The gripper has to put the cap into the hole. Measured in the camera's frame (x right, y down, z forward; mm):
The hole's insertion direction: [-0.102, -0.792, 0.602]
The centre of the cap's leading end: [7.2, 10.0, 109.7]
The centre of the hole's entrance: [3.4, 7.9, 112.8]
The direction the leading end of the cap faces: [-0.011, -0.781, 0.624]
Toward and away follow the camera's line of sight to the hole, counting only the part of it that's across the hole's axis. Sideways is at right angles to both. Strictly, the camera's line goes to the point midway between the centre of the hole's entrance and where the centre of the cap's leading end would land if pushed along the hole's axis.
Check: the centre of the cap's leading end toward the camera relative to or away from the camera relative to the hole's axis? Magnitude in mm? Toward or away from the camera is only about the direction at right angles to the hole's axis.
toward, 0.7 mm
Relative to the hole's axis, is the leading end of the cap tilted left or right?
right
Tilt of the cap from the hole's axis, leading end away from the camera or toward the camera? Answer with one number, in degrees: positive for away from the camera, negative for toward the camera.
2
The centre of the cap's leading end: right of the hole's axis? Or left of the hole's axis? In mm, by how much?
right, 3.5 mm
